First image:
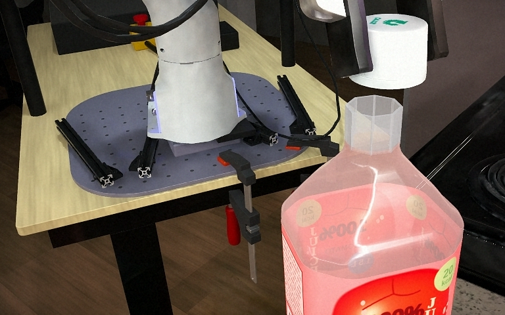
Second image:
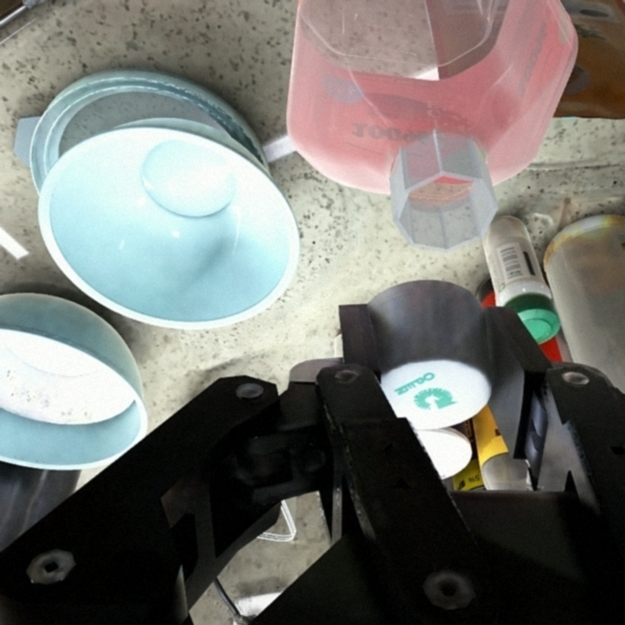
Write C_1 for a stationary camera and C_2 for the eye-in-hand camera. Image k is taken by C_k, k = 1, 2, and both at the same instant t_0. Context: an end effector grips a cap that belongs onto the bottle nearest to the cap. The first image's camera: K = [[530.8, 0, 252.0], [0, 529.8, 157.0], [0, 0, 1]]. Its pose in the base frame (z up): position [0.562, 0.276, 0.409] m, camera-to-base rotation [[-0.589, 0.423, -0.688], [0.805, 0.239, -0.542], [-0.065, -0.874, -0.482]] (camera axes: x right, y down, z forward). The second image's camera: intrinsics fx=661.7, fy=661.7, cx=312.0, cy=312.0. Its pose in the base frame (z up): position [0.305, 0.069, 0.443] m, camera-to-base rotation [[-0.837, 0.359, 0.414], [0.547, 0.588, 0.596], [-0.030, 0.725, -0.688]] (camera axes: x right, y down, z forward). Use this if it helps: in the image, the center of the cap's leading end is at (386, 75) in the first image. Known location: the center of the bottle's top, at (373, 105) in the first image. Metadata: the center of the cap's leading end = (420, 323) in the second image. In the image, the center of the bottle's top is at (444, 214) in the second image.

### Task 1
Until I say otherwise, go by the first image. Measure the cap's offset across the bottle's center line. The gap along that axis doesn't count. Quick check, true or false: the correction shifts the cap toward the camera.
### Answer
False
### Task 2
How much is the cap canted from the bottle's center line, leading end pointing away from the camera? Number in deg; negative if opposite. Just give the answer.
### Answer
0
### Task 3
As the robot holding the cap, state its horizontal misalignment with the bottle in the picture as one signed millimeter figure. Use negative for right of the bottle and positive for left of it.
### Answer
-5.0 mm
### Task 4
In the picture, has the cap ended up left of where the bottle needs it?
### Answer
No
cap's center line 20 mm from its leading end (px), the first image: (390, 30)
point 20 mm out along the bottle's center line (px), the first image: (375, 66)
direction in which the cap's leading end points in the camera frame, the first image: [0.04, 0.87, 0.49]
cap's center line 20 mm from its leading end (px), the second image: (428, 385)
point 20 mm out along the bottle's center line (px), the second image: (453, 265)
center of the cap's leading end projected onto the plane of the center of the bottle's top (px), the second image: (413, 265)
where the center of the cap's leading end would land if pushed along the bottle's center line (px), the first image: (383, 122)
